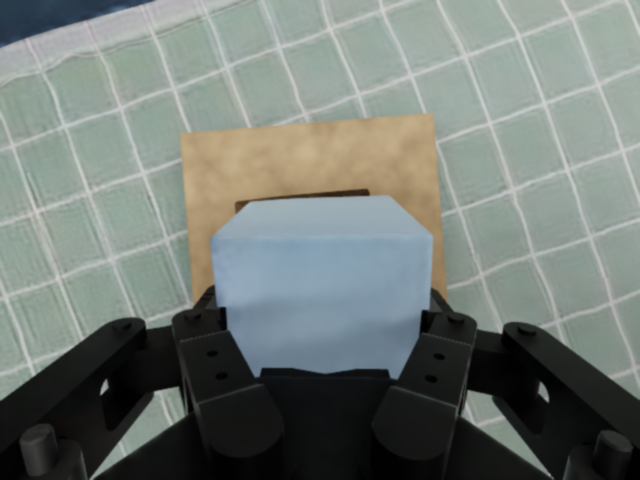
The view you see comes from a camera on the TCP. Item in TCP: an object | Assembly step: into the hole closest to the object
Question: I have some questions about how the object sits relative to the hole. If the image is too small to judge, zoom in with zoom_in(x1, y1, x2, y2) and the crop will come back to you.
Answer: zoom_in(150, 100, 440, 390)
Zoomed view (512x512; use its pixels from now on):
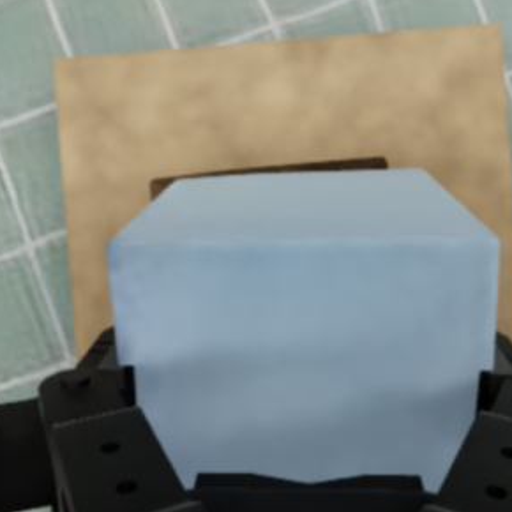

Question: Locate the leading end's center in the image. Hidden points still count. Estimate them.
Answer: (302, 294)

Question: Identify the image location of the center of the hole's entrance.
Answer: (278, 289)

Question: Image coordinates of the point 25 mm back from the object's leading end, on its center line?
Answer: (302, 327)

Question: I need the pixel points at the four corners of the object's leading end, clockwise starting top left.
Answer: (174, 174), (423, 167), (418, 400), (193, 407)

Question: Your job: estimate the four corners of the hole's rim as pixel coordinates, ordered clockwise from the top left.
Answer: (149, 175), (387, 156), (406, 402), (168, 420)

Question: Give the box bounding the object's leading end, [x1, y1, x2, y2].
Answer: [174, 167, 423, 407]

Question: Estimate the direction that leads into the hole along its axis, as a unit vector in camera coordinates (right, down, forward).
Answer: [0.01, -0.01, 1.00]

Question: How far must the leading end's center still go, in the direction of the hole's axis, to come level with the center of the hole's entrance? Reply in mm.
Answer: Can't tell exactly when looking along the axis: roughly 6 to 27 mm. A side view would settle it.

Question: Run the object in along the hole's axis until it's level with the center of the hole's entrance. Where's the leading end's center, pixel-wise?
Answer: (302, 290)

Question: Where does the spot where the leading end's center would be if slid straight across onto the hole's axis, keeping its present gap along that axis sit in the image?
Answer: (276, 292)

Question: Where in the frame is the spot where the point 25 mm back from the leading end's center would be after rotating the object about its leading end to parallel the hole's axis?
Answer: (301, 301)

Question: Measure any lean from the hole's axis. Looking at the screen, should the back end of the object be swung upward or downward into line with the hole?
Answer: upward

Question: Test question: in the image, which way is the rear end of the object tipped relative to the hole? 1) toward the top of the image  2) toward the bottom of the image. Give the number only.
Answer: 2

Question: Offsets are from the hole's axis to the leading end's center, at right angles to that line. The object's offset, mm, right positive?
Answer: 8 mm

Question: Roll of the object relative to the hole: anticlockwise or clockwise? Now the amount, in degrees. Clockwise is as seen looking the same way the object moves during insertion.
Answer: Clockwise, 3°

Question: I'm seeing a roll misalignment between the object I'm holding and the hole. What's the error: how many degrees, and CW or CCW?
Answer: 3° CW

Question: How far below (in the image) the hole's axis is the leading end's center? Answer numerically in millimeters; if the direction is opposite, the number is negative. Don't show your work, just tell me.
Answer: 0

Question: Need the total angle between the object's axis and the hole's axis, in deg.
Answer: 15°
